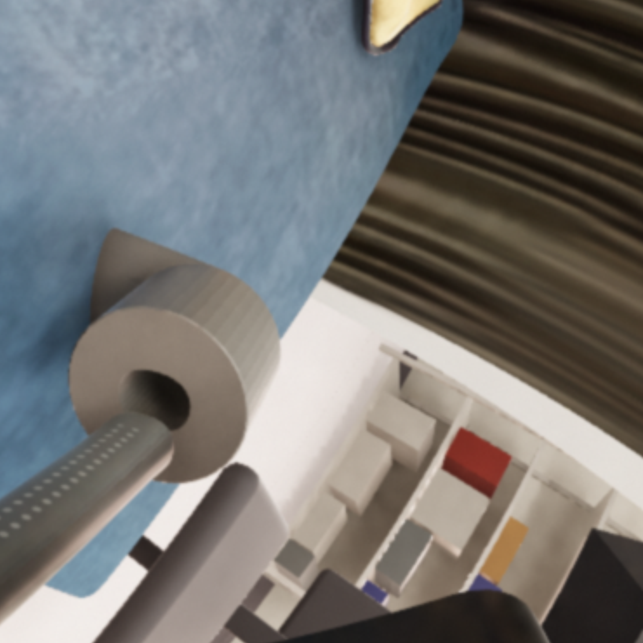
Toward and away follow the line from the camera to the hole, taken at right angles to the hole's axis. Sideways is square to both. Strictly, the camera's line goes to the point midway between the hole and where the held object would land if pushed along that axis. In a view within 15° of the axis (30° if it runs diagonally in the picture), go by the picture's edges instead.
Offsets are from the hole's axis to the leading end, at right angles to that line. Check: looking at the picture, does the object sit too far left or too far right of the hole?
Too far right

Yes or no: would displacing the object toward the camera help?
Yes

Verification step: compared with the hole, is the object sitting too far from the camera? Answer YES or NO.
YES

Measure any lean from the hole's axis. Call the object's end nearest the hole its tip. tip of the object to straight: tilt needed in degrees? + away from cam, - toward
-12°
